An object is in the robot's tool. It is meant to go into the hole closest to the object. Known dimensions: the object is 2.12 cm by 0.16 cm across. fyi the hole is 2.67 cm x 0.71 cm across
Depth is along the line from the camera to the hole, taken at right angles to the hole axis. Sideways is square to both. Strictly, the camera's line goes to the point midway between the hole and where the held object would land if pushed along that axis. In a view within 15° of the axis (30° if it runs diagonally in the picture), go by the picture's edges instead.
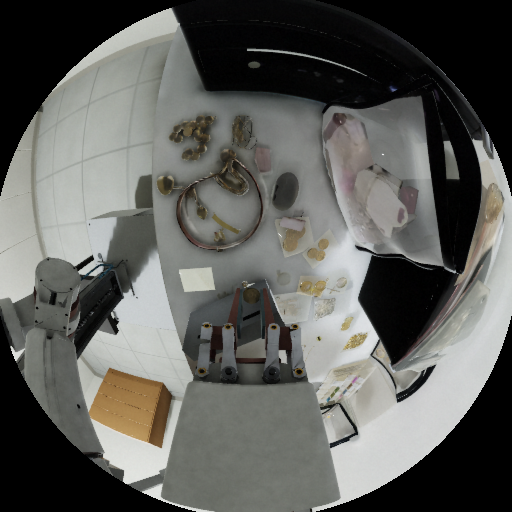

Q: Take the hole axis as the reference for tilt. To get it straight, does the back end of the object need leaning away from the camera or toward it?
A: Toward the camera

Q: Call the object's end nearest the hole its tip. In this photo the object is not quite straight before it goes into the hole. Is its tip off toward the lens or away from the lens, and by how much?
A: Toward the lens, 7°

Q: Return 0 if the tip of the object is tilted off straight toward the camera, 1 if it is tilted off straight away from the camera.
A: 0

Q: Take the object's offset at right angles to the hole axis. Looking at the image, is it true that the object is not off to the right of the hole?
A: No

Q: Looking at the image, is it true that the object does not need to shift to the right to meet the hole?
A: Yes

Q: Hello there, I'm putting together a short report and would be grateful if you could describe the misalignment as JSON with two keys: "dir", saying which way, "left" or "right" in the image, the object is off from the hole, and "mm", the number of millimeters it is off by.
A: {"dir": "right", "mm": 11.0}
